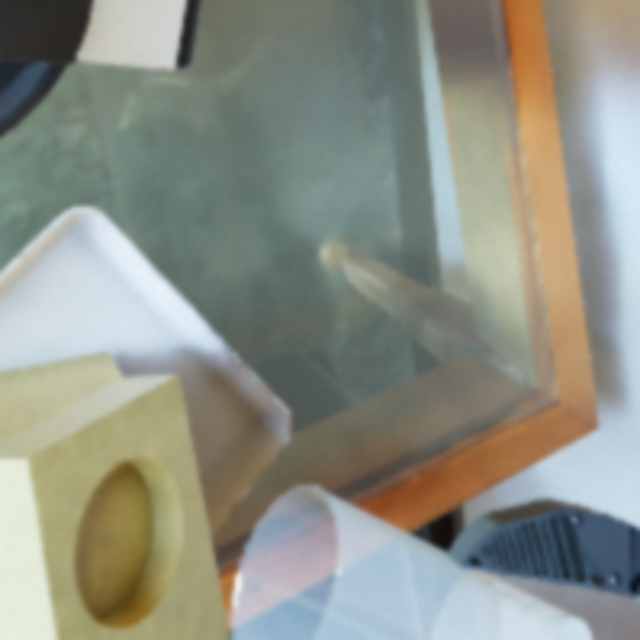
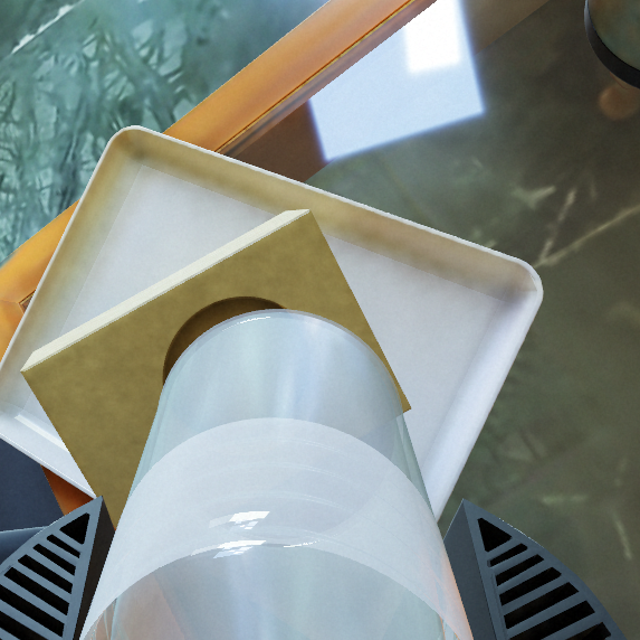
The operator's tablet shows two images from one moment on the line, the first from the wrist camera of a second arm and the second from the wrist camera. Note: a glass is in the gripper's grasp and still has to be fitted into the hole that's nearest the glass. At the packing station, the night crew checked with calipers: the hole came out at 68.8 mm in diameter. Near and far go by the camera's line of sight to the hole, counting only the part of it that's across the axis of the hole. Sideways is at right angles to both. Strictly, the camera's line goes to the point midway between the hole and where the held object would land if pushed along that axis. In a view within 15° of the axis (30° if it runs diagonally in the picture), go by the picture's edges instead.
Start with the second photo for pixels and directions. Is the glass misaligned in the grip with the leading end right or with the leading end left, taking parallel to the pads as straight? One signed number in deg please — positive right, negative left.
1
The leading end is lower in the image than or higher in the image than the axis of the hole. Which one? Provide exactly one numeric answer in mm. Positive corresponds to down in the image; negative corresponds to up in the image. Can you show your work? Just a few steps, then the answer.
Leading end at [277, 429], hole at [243, 377]
Gap along the axis ≈ 105.9 mm
Pushed straight in, it lands at [223, 359]
Its miss has a component of 17.7 px up in the image
Scale that way ≈ 2.33 px/mm
Offset = 17.7 / 2.33 = 7.6 mm
=> -7.6
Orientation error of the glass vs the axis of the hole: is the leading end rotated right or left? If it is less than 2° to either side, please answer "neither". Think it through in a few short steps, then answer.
Leading end at [277, 429]
50 mm back along its center line: [276, 500]
If it were straight, that would be at [329, 496]
The difference has a component of 52.3 px left
At about 4.68 px/mm, that's 52.3 / 4.68 = 11.2 mm
Its tail end leans asin(11.2 / 50) = 13° that way, so its leading end points right
=> right
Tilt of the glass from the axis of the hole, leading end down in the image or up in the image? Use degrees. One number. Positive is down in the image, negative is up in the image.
-1
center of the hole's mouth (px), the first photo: [132, 539]
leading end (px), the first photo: [288, 578]
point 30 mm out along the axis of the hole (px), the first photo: [175, 542]
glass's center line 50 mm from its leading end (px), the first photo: [387, 625]
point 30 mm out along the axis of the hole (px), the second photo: [256, 393]
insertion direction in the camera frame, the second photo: [-0.10, -0.13, 0.99]
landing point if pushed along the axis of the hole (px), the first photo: [117, 560]
